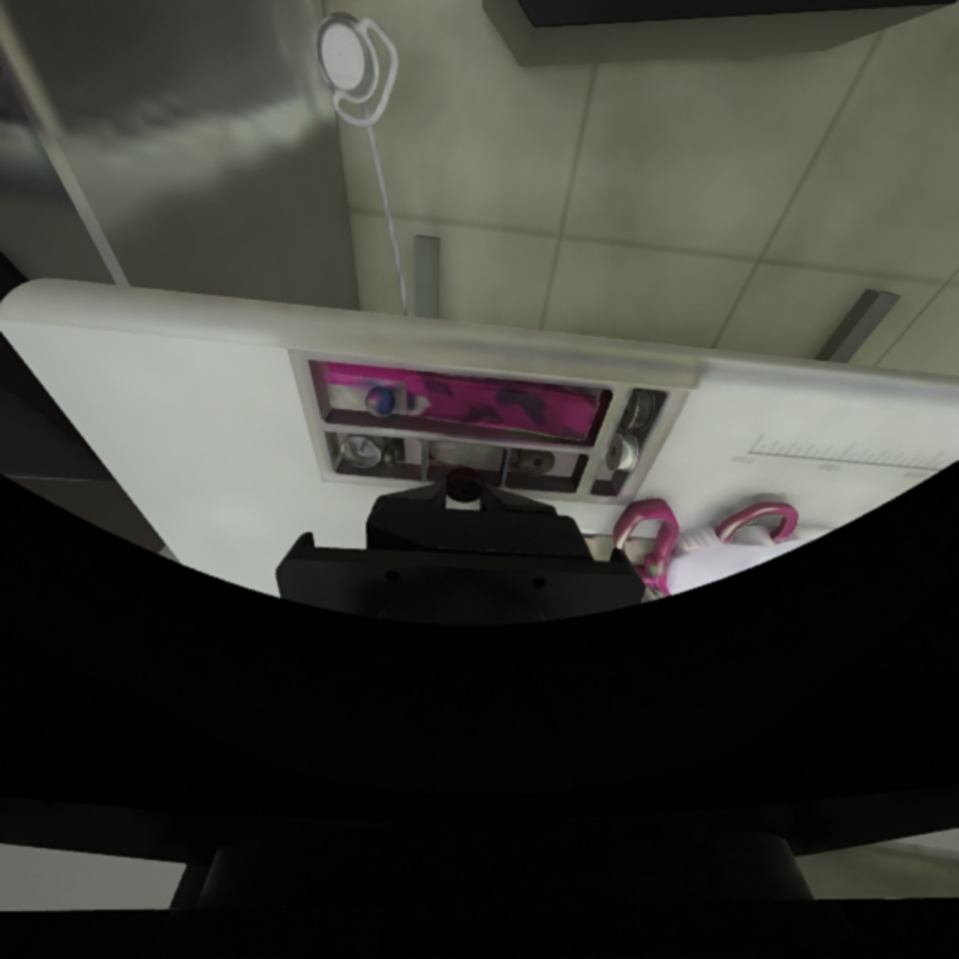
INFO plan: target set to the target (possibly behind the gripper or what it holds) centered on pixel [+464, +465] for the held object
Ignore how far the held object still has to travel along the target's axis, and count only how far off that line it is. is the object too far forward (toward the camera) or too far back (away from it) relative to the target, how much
too far back, 7.7 mm

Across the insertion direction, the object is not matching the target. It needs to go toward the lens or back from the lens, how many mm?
Toward the lens, 7.7 mm.

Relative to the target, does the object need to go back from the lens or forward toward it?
Forward toward the lens, 7.7 mm.

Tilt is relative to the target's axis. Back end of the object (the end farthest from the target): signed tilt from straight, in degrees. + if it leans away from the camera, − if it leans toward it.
5.9°

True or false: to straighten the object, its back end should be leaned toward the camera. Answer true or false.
true
